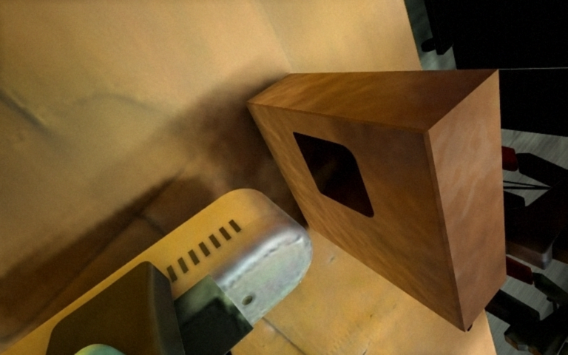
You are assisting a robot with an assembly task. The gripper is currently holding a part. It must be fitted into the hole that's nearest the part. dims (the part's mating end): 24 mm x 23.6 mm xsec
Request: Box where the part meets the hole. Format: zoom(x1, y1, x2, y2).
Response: zoom(110, 5, 460, 355)
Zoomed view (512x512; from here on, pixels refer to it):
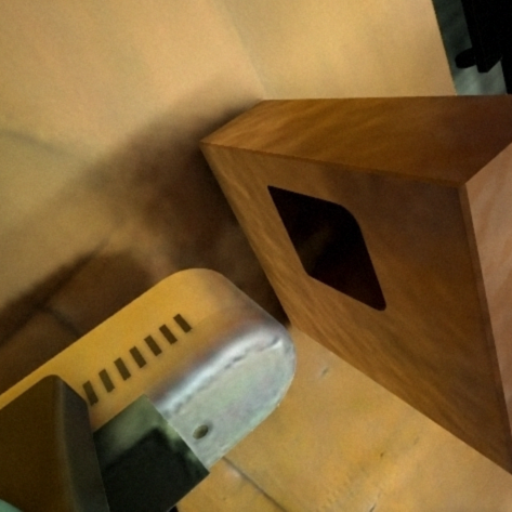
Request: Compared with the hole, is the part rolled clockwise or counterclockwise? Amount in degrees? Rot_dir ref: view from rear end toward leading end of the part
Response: 8° clockwise
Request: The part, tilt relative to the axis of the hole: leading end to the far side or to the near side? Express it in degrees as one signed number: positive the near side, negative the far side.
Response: 1
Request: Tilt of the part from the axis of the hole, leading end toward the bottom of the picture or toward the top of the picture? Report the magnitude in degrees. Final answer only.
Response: 1° down
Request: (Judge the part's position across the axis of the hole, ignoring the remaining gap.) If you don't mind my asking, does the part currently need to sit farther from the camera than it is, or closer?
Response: closer
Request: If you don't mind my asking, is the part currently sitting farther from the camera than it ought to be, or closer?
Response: farther
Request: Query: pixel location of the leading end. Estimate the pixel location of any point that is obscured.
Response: [261, 310]
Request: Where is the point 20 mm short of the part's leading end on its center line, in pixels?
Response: [176, 379]
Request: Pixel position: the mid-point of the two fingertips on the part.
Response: [72, 484]
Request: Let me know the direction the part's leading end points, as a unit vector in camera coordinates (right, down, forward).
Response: [0.77, -0.57, 0.28]
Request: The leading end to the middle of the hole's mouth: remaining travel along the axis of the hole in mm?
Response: 18 mm
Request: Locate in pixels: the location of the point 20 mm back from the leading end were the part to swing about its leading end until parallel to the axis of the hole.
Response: [177, 380]
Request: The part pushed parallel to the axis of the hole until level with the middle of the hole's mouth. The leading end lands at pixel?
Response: [327, 256]
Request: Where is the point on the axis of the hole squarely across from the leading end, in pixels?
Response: [257, 303]
